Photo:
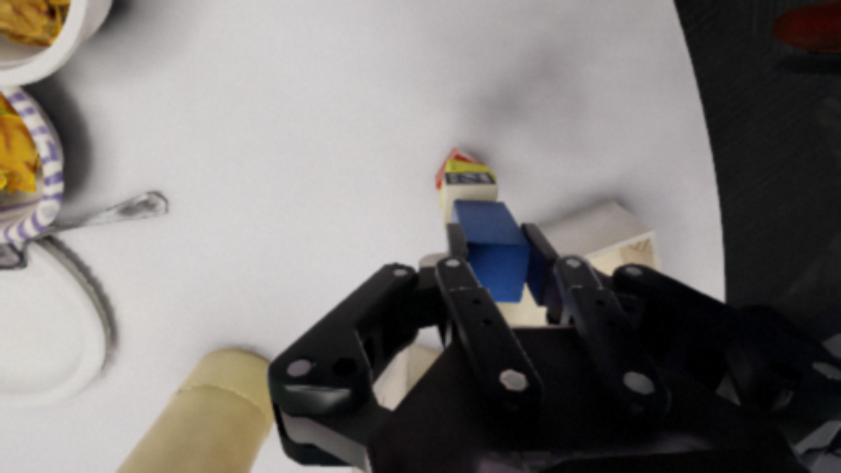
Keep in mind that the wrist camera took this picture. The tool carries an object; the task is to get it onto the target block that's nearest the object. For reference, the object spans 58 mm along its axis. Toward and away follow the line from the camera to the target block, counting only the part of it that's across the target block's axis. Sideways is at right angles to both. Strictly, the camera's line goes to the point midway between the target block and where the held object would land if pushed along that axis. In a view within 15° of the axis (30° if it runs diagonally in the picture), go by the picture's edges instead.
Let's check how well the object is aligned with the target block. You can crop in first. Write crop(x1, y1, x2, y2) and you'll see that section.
crop(370, 150, 540, 320)
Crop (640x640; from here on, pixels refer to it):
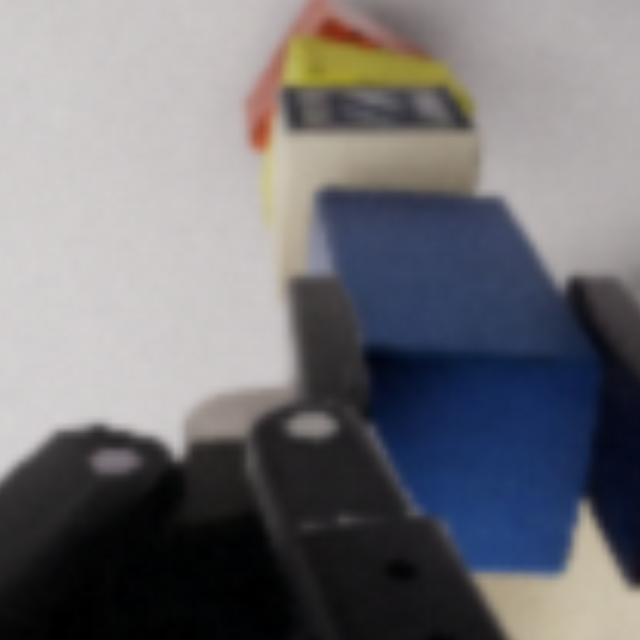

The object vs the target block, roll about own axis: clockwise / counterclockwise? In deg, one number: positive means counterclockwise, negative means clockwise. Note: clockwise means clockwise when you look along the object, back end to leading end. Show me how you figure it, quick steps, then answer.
Across its leading end, its midline runs from (303, 273) to (492, 284)
Matched to the target block, that would run from (303, 278) to (493, 279)
So it's rolled about 4° clockwise
=> -4

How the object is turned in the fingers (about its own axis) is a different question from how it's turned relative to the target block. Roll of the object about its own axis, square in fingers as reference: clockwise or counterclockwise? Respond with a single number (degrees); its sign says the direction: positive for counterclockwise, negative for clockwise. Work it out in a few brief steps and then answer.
Across its leading end, its midline runs from (303, 273) to (492, 284)
Square in the fingers, that would run from (303, 279) to (493, 278)
So it's rolled about 4° clockwise
=> -4

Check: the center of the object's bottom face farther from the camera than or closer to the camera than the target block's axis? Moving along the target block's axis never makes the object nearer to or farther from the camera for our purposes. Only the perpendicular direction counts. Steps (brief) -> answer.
Leading end at (398, 279), target block at (378, 225)
Gap along the axis ≈ 1.3 mm
Pushed straight on, it lands at (397, 275)
Its miss has a component of 53.8 px farther from the camera
Scale that way ≈ 5.98 px/mm
Offset = 53.8 / 5.98 = 9.0 mm
=> farther

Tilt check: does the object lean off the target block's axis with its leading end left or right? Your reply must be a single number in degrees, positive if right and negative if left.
0

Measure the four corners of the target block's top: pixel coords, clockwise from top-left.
(284, 130), (484, 131), (467, 314), (279, 314)

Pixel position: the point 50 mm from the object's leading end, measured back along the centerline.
(453, 435)

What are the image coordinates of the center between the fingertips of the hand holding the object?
(447, 341)

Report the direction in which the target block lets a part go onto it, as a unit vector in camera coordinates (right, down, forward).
[0.01, -0.41, 0.91]

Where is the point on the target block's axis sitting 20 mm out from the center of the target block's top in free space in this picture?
(396, 274)

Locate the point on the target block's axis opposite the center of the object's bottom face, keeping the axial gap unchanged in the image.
(379, 228)
